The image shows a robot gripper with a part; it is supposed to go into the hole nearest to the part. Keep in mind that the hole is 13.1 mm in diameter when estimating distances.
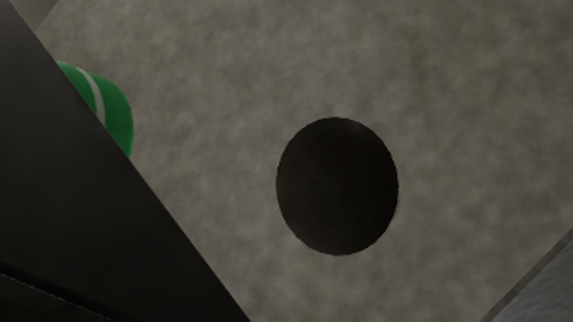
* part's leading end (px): (91, 140)
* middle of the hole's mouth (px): (333, 184)
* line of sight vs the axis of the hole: 33°
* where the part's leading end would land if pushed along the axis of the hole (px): (318, 216)
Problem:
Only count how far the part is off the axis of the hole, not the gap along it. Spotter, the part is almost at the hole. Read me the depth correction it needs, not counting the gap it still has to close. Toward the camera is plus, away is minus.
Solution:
+1 mm
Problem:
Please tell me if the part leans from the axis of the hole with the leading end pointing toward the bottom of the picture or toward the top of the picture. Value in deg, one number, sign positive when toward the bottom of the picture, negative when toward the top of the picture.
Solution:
-1
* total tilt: 1°
